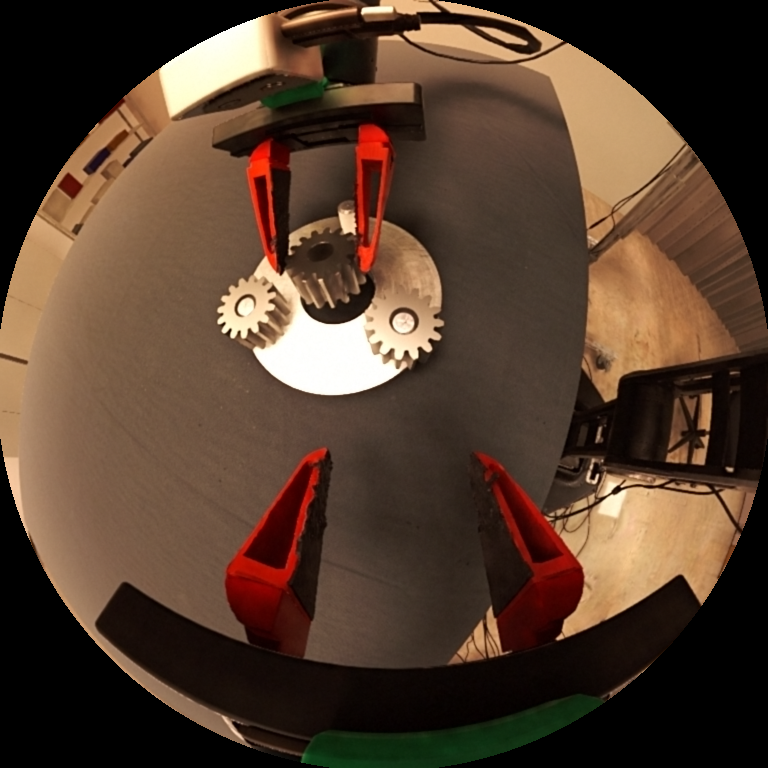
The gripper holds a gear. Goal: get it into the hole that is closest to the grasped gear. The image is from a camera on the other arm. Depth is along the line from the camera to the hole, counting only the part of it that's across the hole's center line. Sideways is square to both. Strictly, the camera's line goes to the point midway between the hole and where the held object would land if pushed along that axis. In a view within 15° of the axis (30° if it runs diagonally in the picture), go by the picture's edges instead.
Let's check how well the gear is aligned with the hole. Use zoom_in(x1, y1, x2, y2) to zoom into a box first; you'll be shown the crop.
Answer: zoom_in(270, 200, 430, 360)
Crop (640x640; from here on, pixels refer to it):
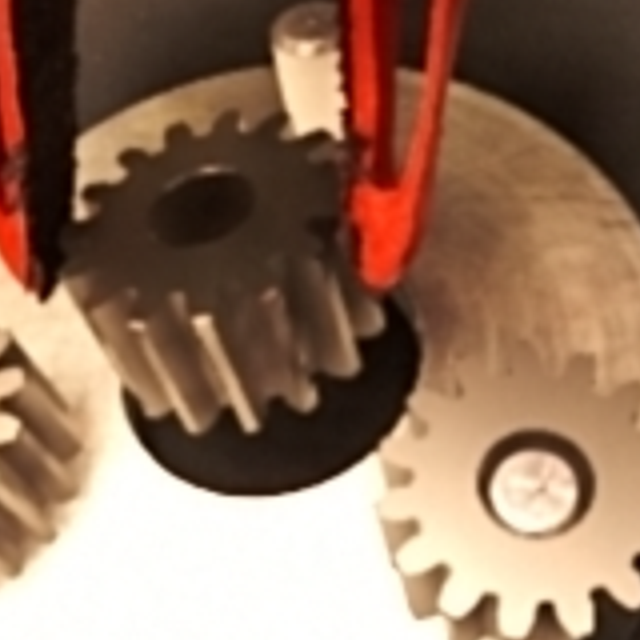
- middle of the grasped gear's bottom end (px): (247, 321)
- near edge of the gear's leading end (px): (287, 422)
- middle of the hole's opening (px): (267, 358)
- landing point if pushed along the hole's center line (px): (265, 364)
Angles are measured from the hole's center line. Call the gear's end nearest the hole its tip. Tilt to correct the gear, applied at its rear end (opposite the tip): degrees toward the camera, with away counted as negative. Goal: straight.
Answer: 10°
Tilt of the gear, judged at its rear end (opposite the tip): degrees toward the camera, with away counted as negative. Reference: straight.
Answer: -10°
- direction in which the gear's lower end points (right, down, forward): [0.09, 0.30, 0.95]
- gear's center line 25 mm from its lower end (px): (202, 209)
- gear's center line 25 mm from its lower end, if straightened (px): (211, 229)
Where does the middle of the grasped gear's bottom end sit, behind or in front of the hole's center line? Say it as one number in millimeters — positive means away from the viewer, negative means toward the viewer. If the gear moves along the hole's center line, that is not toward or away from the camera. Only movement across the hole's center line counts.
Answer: -0.9
